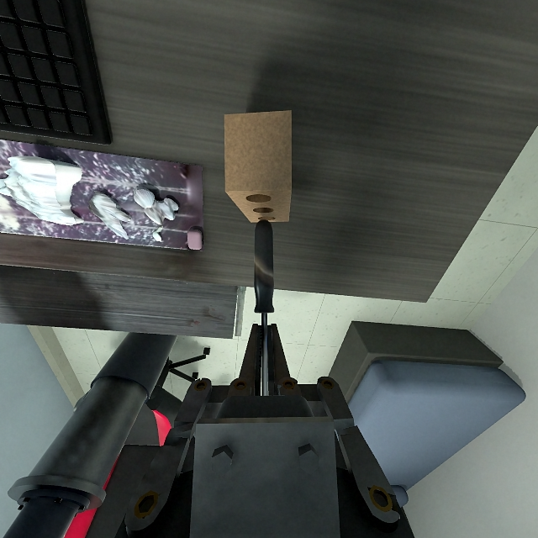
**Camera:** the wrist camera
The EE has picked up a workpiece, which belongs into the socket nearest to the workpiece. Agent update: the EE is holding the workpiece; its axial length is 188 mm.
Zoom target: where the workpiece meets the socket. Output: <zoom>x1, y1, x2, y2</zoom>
<zoom>210, 190, 320, 300</zoom>
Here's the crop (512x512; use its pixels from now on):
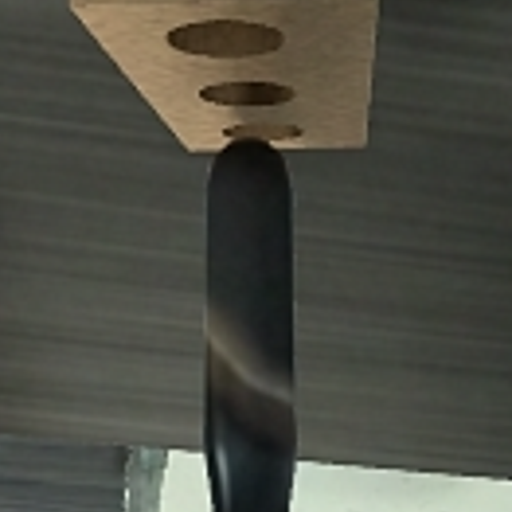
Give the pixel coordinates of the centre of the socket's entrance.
[247, 94]
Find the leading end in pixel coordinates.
[248, 143]
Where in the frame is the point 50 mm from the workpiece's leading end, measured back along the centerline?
[250, 374]
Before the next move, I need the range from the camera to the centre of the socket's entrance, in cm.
20.4 cm
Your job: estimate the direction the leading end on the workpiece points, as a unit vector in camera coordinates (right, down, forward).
[-0.01, -0.97, 0.24]
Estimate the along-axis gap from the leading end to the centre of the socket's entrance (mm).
8.5 mm
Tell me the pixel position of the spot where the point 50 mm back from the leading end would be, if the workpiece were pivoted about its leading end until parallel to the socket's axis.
[250, 381]
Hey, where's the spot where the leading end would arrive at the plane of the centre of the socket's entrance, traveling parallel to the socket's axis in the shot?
[248, 102]
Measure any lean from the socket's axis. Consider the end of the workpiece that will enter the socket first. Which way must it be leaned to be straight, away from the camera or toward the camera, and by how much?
Toward the camera, 15°
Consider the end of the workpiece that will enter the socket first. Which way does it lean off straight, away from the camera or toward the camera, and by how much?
Away from the camera, 15°
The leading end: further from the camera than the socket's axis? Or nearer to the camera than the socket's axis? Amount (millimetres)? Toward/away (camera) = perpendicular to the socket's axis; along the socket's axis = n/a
Unclear from this view: somewhere between 4.0 mm nearer and 9.0 mm further. A closer look or another angle would help.
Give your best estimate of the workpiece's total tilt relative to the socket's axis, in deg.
15 deg
